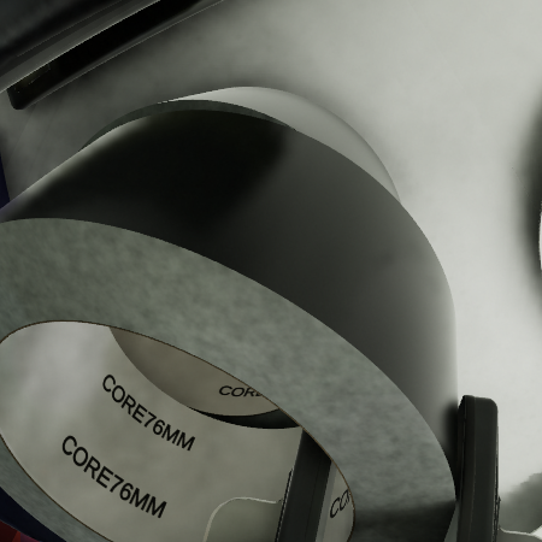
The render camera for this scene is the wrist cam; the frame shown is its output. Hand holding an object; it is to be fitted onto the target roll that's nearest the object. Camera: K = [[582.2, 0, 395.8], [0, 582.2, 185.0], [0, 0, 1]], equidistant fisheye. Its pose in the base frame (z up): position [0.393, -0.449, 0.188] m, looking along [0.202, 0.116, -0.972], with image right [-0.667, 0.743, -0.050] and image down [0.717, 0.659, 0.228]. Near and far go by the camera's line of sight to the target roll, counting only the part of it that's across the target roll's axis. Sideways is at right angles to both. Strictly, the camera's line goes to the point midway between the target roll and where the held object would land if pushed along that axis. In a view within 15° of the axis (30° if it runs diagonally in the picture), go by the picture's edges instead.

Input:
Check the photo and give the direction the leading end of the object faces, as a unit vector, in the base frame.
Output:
[-0.16, -0.11, -0.98]

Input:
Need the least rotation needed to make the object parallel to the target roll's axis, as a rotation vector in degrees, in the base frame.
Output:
[6, -9, 0]

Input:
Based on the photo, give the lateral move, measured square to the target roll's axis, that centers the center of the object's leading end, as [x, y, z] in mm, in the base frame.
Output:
[6.0, -9.2, 0.0]

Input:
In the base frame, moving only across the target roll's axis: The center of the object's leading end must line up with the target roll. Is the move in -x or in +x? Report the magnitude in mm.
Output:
+x, 6 mm

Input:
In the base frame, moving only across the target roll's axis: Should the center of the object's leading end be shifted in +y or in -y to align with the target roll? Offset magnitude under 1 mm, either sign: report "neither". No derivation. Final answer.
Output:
-y

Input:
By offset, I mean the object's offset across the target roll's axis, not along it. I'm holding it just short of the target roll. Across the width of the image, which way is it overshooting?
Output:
To the right.

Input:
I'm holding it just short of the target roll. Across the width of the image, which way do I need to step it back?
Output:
To the left.

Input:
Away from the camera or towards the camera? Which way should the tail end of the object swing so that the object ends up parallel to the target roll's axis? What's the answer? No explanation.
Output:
towards

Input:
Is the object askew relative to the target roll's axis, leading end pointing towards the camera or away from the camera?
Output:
towards
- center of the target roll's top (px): x=204, y=299
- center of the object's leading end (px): x=230, y=325
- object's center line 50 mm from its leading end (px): x=156, y=477
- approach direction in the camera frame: [0.05, -0.23, 0.97]
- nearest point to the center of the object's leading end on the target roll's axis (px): x=190, y=316
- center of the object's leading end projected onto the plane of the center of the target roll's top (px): x=242, y=307
